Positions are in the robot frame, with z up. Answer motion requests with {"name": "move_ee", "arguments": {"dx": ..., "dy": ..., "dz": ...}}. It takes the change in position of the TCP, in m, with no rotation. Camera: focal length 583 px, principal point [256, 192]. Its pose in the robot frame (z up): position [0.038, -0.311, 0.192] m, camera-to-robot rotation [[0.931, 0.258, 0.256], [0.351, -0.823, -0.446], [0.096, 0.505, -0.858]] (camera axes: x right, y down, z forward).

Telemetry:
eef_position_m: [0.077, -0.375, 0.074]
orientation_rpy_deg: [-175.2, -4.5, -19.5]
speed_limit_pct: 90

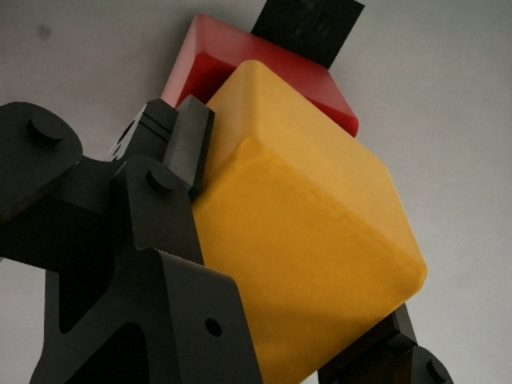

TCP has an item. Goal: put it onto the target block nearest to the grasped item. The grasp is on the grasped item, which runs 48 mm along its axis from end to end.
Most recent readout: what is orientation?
[-175.2, -4.5, -19.5]
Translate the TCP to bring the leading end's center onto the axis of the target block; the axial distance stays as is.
{"name": "move_ee", "arguments": {"dx": -0.003, "dy": -0.001, "dz": 0.000}}
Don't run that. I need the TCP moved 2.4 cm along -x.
{"name": "move_ee", "arguments": {"dx": -0.024, "dy": 0.000, "dz": 0.000}}
